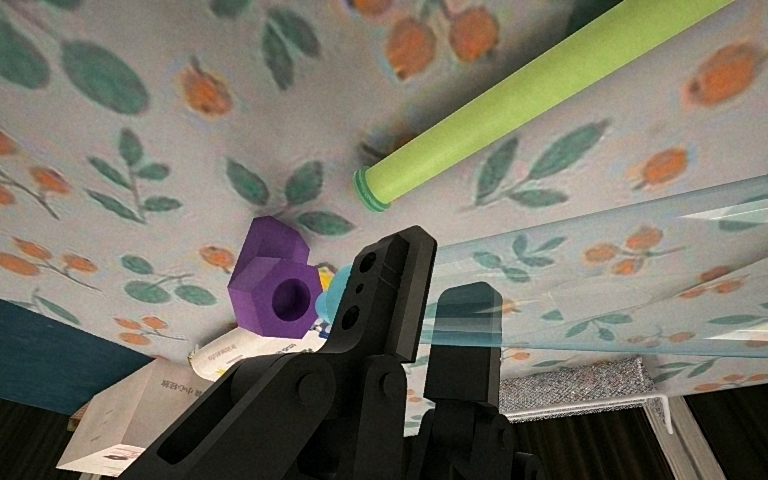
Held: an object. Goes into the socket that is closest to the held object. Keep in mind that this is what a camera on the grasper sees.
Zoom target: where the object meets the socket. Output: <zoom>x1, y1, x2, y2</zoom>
<zoom>130, 170, 440, 480</zoom>
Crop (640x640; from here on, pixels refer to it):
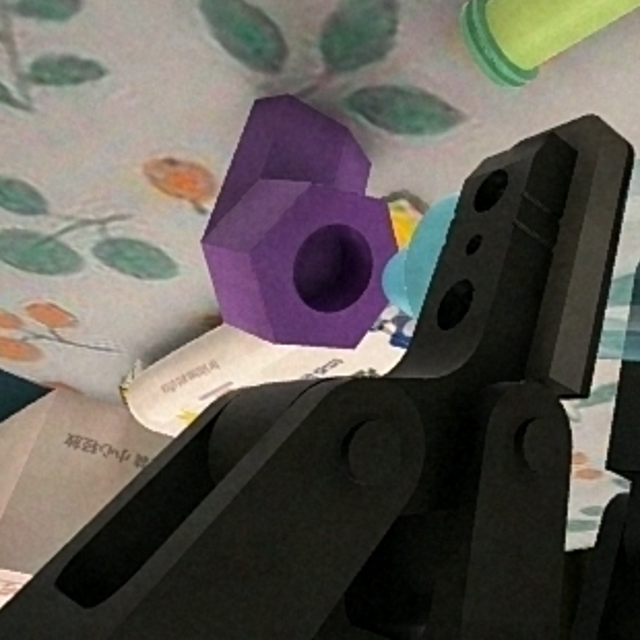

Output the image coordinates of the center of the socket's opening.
(334, 268)

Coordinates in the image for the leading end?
(403, 280)

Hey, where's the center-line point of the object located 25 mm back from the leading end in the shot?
(473, 274)

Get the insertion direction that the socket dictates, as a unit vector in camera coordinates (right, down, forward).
[-0.69, 0.01, 0.72]

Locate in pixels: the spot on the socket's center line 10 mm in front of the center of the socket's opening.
(355, 272)

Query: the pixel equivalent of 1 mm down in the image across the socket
4.1

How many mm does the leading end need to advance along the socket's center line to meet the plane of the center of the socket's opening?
34.7 mm

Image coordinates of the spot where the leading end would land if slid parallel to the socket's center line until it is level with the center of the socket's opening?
(324, 262)

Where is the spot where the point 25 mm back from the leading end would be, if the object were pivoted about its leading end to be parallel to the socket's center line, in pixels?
(478, 297)

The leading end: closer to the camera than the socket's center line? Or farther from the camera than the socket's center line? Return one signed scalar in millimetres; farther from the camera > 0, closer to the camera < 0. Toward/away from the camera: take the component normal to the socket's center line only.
-3.3

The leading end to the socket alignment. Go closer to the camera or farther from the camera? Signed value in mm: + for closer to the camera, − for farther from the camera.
-3.3

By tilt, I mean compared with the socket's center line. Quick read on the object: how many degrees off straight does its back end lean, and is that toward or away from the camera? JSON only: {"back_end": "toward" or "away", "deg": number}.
{"back_end": "toward", "deg": 5}

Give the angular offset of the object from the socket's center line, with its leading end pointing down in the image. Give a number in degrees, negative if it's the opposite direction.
9

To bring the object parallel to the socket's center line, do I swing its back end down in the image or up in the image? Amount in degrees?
9 deg down
